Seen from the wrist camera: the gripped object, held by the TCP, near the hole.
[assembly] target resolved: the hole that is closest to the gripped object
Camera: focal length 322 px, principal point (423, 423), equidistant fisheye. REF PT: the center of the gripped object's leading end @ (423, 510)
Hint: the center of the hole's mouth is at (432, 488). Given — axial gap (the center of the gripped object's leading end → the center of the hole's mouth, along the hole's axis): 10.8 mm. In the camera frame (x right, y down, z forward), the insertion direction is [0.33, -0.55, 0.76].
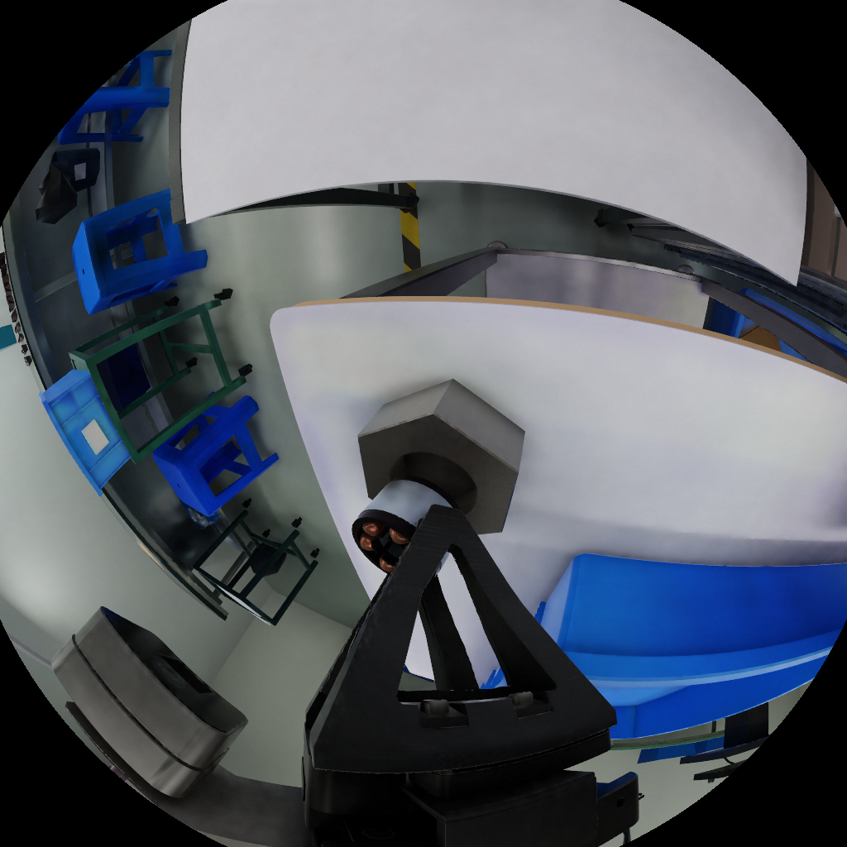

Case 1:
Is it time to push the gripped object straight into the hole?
Not yet. Tilt the gripped object's back end 9 degrees right, pivoting on its leading end. Move the gripped object 2 mm towards the camera. Then guide it straight in.

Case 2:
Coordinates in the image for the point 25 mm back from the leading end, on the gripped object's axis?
(390, 555)

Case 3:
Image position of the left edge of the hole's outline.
(390, 469)

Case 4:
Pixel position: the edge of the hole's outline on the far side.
(421, 512)

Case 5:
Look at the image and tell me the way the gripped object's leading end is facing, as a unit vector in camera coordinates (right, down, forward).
[0.47, -0.47, 0.75]

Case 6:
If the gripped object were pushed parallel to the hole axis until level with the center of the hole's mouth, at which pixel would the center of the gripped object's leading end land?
(431, 491)

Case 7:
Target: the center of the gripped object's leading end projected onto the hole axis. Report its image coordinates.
(423, 507)
